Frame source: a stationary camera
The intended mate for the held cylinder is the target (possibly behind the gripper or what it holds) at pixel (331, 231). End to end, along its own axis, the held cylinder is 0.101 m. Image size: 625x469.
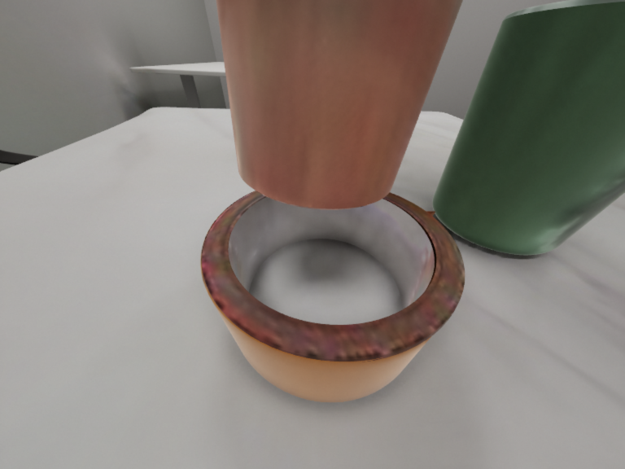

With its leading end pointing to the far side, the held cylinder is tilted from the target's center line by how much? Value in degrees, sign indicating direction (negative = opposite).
-1.1
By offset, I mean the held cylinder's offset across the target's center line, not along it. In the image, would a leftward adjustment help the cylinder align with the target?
No
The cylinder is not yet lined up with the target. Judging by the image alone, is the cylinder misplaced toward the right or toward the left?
Toward the left
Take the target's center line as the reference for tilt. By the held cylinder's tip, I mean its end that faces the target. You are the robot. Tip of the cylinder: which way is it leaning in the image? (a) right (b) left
b
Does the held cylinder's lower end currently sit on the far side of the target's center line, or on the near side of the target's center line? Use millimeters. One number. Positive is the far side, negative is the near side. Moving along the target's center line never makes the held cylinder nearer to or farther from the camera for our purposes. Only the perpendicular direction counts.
-6.1
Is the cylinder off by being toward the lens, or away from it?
Toward the lens, 6.1 mm.
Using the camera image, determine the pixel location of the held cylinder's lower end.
[316, 170]
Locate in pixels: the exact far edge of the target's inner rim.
[332, 185]
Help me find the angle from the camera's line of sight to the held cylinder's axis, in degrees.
67.5 degrees
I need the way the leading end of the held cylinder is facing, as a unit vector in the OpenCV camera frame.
[-0.10, 0.76, 0.64]
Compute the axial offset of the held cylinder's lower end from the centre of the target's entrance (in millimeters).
27.6 mm
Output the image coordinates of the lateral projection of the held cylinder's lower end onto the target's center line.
[339, 163]
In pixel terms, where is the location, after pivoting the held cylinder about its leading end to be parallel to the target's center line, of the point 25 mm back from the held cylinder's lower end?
[321, 57]
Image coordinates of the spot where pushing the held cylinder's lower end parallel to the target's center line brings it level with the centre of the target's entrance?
[313, 240]
